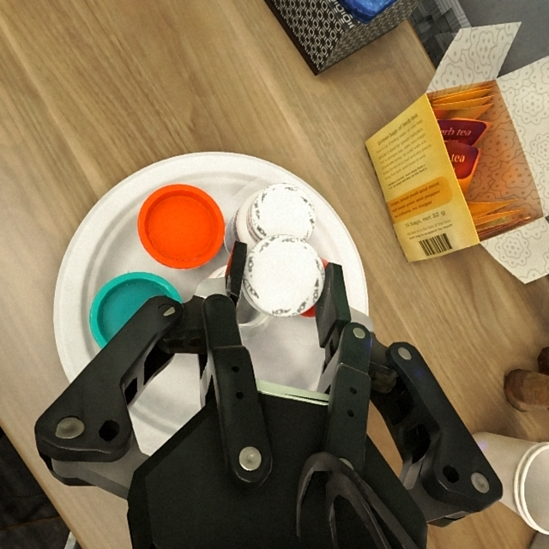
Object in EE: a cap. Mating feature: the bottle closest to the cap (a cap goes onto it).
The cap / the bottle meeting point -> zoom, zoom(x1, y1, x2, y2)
zoom(190, 180, 350, 340)
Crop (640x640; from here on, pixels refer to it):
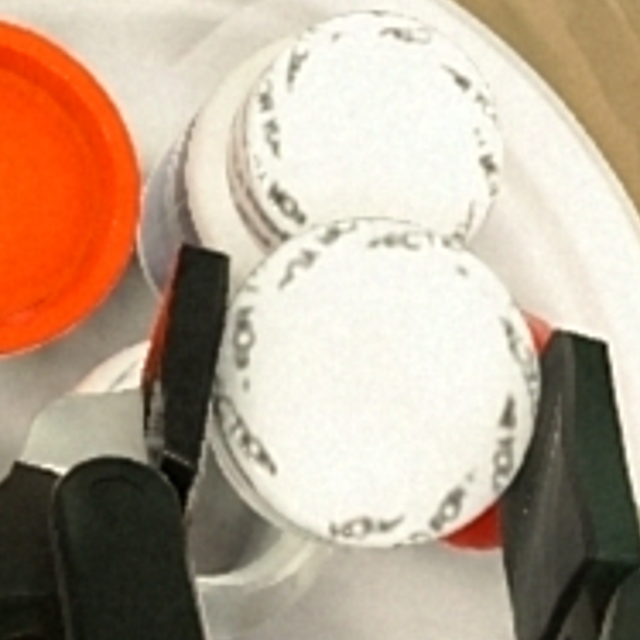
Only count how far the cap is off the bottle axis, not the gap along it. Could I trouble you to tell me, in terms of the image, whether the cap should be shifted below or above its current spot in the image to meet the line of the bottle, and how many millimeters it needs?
Below, 9.9 mm
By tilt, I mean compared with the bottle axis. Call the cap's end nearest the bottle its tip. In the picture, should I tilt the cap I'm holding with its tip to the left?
Yes
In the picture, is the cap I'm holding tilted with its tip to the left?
No
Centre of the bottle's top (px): (230, 481)
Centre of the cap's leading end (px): (351, 398)
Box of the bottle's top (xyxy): [117, 368, 337, 595]
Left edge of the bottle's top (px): (115, 479)
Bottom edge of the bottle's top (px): (229, 597)
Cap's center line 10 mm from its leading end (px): (367, 388)
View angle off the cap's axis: 13.3°
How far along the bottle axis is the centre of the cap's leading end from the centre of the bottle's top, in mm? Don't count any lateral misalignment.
Unclear when looking along the axis: probably 8 to 30 mm. A look from the side would settle it.
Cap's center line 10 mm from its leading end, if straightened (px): (376, 390)
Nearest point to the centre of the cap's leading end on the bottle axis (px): (264, 475)
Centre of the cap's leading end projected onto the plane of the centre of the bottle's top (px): (310, 410)
